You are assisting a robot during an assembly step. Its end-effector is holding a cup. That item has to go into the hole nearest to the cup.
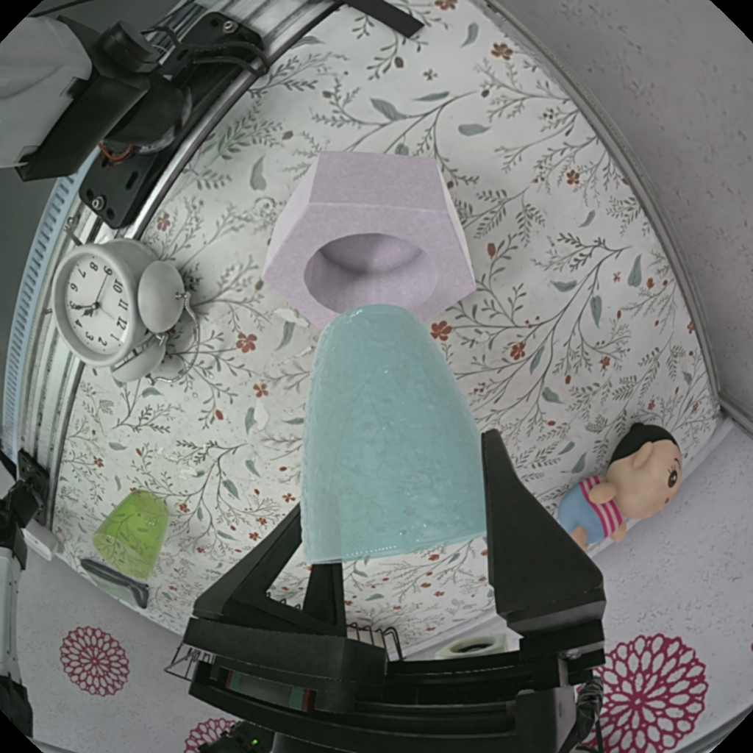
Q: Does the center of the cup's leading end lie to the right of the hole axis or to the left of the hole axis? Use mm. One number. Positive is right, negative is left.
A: +1

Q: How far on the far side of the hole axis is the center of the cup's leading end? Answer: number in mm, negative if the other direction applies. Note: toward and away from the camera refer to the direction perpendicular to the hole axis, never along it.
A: +6

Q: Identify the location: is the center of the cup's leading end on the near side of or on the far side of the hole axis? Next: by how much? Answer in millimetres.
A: Far side, 6 mm

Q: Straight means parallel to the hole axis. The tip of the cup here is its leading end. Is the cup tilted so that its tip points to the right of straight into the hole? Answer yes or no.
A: no

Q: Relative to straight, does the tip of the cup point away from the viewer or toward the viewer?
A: away

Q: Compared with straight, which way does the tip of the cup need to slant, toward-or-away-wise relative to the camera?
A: Toward the camera
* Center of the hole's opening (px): (370, 281)
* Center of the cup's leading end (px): (371, 339)
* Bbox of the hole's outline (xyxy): [304, 233, 436, 318]
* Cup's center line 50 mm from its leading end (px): (388, 434)
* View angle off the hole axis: 50°
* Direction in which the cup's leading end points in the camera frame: [-0.14, -0.85, 0.51]
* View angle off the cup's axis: 53°

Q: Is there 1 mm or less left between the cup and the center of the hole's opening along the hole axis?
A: No
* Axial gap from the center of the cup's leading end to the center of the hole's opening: 31 mm
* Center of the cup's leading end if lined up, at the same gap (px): (370, 332)
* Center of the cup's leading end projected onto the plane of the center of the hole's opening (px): (372, 289)
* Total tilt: 11°
